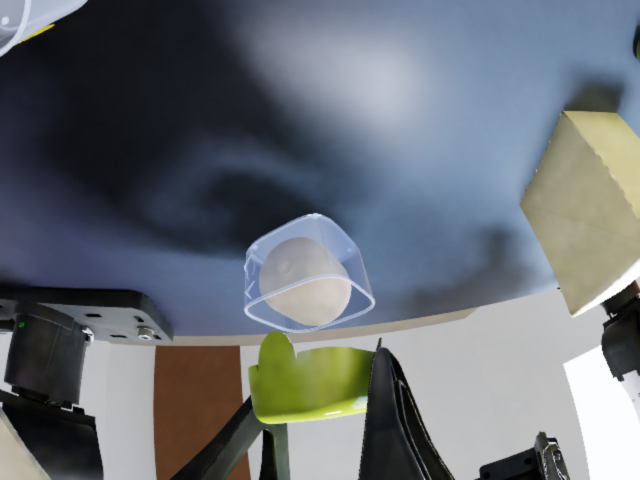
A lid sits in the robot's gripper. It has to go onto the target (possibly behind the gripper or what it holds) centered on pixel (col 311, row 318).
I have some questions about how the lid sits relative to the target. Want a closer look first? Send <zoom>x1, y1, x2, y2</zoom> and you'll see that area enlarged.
<zoom>220, 300, 400, 480</zoom>
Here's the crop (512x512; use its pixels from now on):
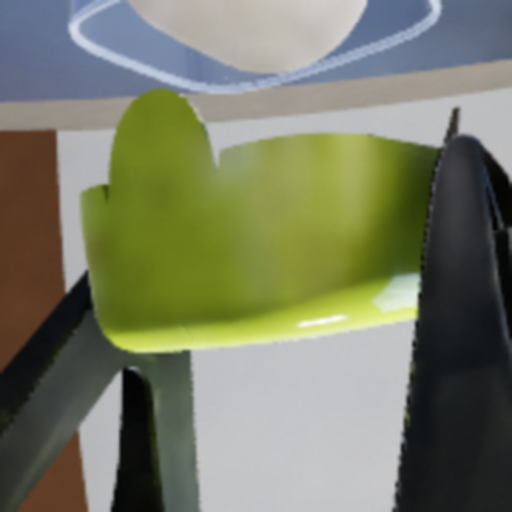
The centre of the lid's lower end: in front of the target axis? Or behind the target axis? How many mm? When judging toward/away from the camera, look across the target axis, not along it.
In front, 0.1 mm
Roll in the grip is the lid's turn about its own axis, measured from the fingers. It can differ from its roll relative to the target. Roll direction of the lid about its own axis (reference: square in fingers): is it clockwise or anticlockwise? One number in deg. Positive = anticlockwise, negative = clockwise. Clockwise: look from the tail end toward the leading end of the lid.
6.5
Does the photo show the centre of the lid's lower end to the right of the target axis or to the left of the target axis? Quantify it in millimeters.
Left, 0.2 mm
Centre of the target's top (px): [260, 53]
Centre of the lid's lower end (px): [268, 118]
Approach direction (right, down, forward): [-0.14, -0.80, 0.59]
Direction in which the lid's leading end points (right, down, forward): [-0.14, -0.81, 0.58]
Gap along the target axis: 9.9 mm
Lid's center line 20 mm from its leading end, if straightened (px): [289, 259]
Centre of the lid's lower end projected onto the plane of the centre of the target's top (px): [259, 53]
